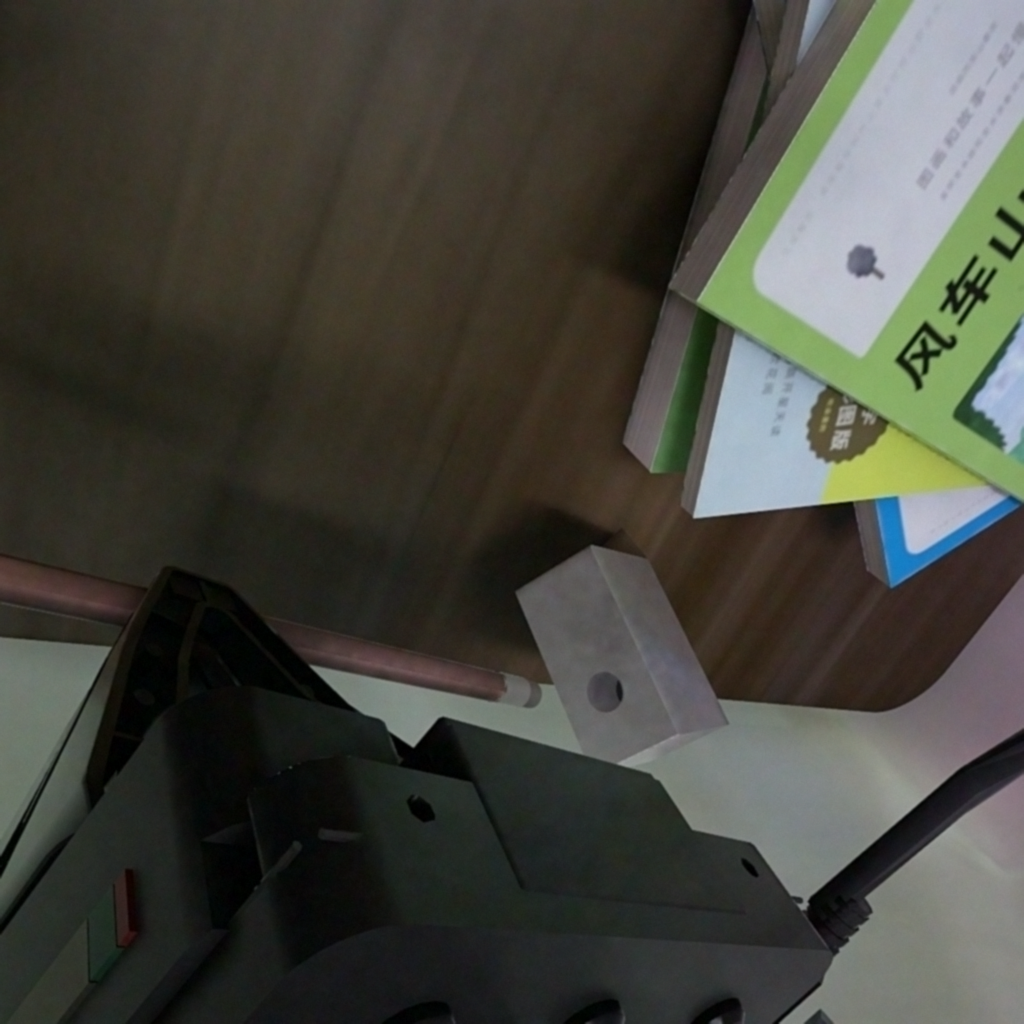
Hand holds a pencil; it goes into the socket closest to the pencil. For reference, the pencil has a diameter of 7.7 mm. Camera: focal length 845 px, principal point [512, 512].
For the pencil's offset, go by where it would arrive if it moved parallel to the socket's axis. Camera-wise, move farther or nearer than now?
Nearer
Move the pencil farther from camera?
No
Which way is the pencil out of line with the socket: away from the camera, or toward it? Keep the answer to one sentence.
It is out of line away from the camera.
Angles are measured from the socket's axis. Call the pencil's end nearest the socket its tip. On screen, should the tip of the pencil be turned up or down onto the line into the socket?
up
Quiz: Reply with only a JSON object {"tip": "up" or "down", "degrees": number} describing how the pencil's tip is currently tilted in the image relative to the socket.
{"tip": "down", "degrees": 10}
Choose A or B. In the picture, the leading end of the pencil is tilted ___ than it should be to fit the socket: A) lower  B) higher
A
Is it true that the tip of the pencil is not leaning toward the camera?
No
